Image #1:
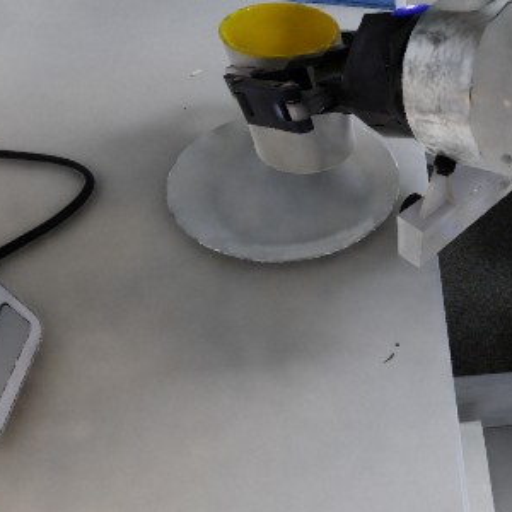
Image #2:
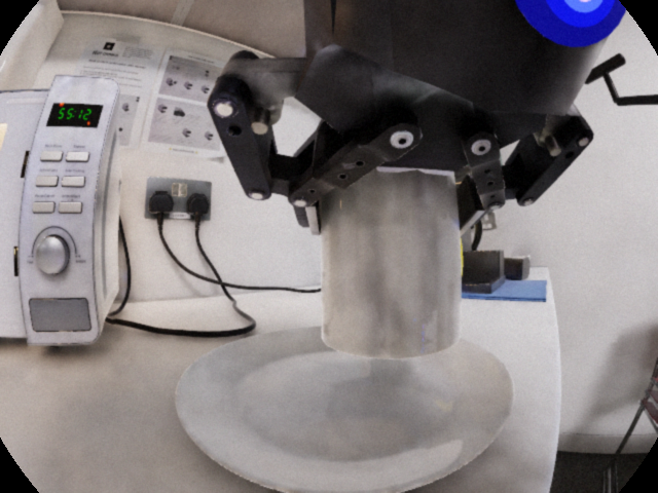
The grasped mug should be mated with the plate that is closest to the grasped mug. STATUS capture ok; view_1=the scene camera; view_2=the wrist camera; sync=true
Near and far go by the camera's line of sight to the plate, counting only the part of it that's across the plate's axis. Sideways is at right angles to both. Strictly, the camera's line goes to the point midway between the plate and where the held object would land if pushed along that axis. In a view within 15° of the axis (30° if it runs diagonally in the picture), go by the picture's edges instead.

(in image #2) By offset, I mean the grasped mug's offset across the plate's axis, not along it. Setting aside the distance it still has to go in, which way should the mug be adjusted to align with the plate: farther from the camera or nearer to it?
Nearer
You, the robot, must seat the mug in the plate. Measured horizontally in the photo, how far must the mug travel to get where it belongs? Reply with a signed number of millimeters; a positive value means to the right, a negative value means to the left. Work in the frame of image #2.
-27.0 mm
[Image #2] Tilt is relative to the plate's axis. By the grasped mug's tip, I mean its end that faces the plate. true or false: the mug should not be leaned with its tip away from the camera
false
